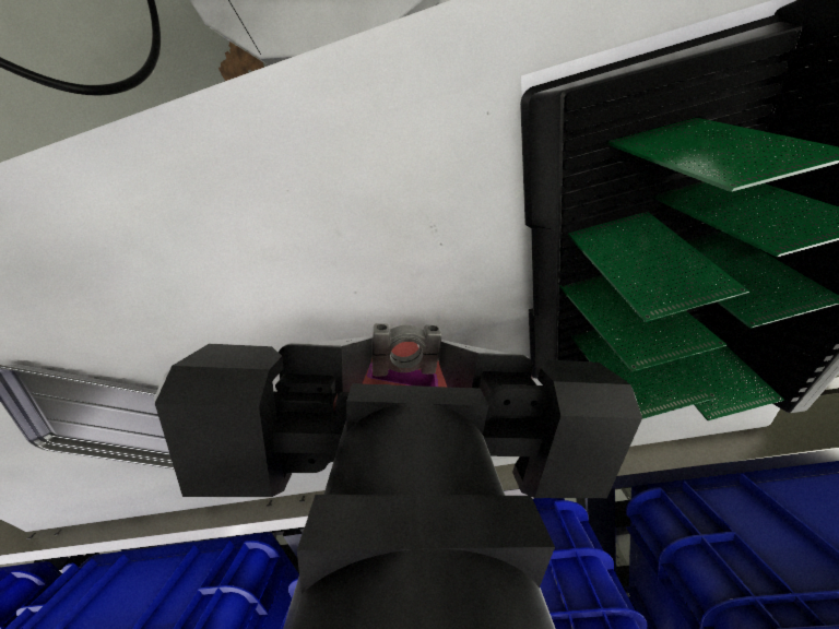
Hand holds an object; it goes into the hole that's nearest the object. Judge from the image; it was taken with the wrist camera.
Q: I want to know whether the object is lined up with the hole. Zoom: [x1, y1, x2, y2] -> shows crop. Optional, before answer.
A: [320, 300, 450, 430]
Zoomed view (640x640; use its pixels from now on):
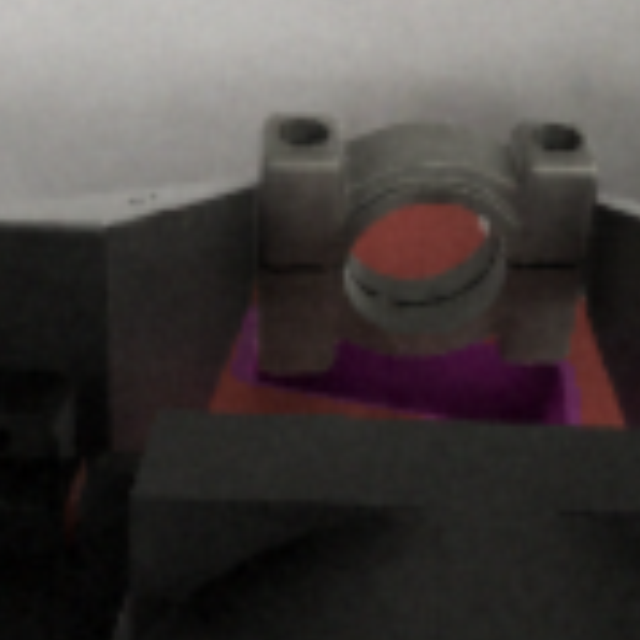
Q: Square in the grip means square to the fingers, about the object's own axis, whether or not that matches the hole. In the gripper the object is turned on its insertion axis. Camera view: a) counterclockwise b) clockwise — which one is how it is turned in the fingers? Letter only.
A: a
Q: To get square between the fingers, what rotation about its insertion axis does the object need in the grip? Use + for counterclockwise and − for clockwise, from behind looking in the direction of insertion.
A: -7°
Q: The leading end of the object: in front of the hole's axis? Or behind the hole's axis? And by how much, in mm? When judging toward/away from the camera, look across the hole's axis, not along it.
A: In front, 5.9 mm
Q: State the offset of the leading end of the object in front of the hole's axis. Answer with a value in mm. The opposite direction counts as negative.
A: +5.9
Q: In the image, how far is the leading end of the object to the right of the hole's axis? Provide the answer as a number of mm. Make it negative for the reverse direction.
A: -1.4
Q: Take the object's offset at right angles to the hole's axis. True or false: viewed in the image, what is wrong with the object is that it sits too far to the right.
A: False
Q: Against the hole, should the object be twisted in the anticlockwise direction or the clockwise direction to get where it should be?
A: clockwise
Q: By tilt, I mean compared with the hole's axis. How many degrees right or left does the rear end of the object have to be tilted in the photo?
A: 9° right.
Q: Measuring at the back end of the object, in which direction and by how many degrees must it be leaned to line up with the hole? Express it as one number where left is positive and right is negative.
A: -9°
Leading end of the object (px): (411, 346)
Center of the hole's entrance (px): (413, 369)
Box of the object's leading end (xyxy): [257, 316, 566, 380]
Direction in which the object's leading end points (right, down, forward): [-0.10, 0.88, 0.46]
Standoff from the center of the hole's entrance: 9.6 mm
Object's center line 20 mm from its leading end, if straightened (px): (441, 247)
